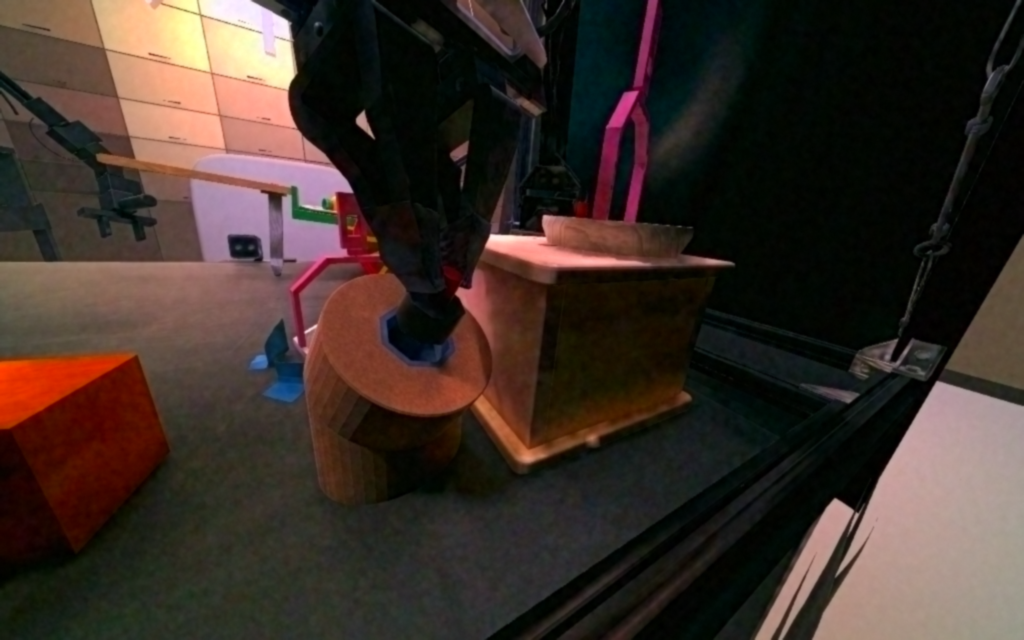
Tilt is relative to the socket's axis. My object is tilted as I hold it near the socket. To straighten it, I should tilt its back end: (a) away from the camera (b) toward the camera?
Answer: b
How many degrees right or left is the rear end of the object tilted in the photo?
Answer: 3° left.
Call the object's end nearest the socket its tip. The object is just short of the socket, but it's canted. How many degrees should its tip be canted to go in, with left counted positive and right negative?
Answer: +3°
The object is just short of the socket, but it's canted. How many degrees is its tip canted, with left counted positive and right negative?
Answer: -3°
